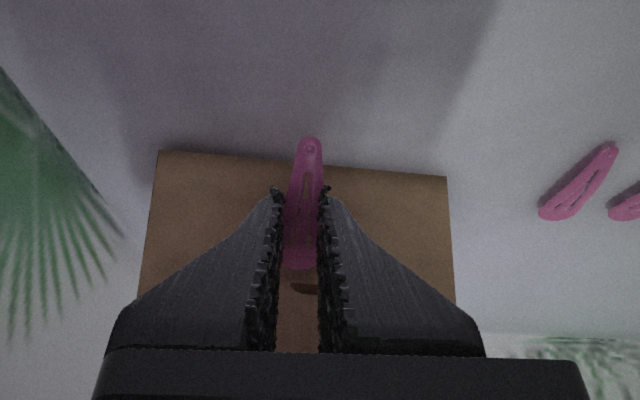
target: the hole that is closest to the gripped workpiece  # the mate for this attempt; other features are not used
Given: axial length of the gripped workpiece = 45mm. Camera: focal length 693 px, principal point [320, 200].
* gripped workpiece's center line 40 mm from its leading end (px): [309, 157]
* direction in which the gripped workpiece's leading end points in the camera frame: [-0.09, 0.73, 0.68]
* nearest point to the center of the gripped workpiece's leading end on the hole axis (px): [317, 282]
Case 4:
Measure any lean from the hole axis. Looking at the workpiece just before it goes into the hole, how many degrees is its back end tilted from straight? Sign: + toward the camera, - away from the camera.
-18°
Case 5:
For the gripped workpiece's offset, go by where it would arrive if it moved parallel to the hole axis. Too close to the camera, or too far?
Too far.
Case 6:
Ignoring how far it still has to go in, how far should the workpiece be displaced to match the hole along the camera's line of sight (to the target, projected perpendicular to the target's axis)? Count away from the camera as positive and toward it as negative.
-1.5 mm
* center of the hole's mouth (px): [314, 289]
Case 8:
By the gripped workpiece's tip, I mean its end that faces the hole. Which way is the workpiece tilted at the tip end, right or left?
Right
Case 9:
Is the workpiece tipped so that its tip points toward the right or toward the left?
Its tip points toward the right.
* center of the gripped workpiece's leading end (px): [298, 269]
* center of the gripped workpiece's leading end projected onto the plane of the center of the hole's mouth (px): [295, 277]
